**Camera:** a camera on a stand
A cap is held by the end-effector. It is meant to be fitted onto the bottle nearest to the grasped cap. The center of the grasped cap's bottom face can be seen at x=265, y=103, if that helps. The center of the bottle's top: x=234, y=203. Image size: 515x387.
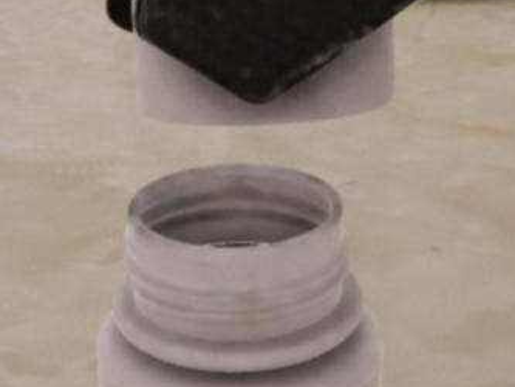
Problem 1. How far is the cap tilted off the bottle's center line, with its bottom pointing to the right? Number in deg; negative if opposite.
1
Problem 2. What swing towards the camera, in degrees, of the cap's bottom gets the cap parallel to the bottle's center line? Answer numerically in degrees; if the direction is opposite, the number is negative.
-11
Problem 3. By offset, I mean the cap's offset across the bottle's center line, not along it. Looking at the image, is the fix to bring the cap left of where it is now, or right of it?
The fix is to bring it left.
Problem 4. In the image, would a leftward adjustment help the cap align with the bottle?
Yes
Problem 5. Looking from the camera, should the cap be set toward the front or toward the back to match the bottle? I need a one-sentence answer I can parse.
It should be set toward the front.
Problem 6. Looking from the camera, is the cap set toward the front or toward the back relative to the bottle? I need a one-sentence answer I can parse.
It is set toward the back.
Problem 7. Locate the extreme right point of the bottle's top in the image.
x=344, y=200
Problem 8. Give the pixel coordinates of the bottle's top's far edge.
x=234, y=161
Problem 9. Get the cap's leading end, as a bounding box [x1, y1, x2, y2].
[137, 84, 395, 126]
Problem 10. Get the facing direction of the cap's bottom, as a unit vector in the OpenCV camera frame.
[0.07, 0.96, 0.27]
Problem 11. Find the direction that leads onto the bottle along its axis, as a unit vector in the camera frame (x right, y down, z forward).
[0.06, 0.89, 0.45]
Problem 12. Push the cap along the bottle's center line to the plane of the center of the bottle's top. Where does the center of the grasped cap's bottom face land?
x=266, y=188
